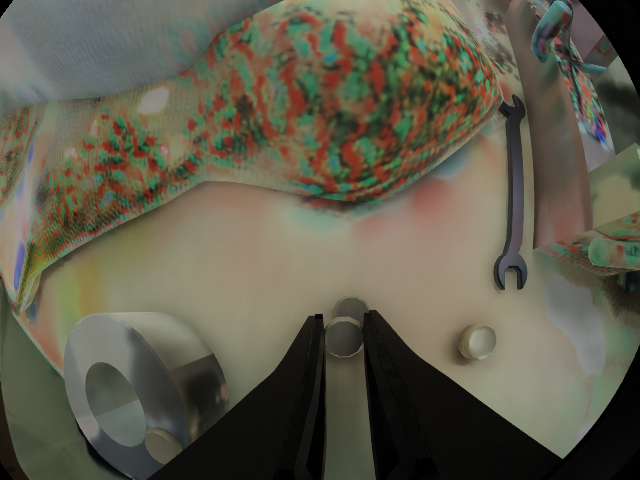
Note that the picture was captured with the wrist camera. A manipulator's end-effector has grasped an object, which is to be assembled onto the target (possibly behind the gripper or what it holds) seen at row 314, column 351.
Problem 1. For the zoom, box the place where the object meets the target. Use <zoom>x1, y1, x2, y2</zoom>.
<zoom>290, 260, 410, 380</zoom>
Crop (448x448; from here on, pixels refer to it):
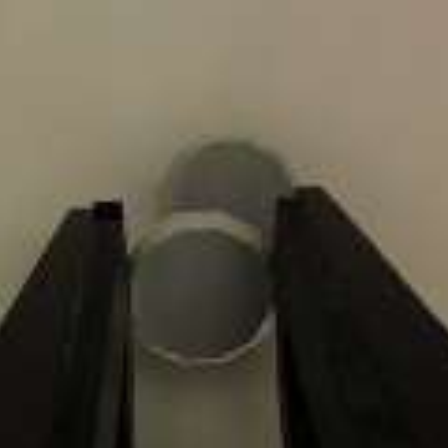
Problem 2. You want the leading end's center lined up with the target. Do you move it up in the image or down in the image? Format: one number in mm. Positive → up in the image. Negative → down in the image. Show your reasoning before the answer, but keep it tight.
Leading end at (200, 283), target at (230, 204)
Gap along the axis ≈ 6.2 mm
Pushed straight on, it lands at (199, 274)
Its miss has a component of 70.3 px down in the image
Scale that way ≈ 8.9 px/mm
Offset = 70.3 / 8.9 = 7.9 mm
Final answer: +7.9
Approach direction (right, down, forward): [0.07, 0.21, 0.98]
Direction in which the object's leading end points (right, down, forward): [0.06, 0.07, 1.00]
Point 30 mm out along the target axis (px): (248, 229)
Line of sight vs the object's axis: 16 degrees
